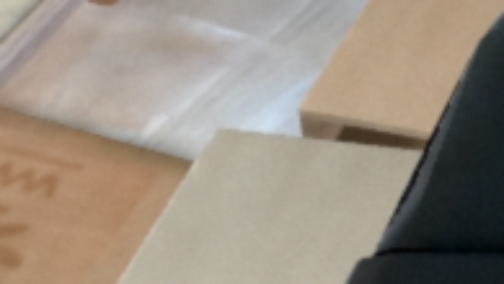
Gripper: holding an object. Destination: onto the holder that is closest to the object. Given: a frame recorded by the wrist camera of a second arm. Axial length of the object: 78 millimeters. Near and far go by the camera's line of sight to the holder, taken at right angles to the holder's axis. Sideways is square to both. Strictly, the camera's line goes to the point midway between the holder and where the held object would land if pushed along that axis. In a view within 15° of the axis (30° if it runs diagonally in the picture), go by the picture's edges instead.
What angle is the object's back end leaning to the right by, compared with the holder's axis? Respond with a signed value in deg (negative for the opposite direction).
4
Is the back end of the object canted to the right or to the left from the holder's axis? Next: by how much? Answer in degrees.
right, 4°
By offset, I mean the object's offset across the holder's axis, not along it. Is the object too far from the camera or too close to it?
Too far from the camera, by 7.6 mm.
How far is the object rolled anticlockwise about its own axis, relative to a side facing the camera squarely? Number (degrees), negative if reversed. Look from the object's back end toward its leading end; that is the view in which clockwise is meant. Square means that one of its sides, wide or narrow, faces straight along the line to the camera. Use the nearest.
9
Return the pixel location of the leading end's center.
(339, 176)
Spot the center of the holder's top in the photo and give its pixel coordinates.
(379, 149)
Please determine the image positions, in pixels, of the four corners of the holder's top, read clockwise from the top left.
(294, 108), (459, 137), (451, 185), (303, 160)
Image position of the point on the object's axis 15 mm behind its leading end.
(300, 253)
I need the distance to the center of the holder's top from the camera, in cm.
24.6 cm
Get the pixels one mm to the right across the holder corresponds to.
5.0
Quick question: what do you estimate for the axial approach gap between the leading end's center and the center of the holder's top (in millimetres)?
4.5 mm
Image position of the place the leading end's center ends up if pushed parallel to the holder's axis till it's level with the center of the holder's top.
(351, 155)
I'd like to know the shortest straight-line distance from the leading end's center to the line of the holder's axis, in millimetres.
8.7 mm
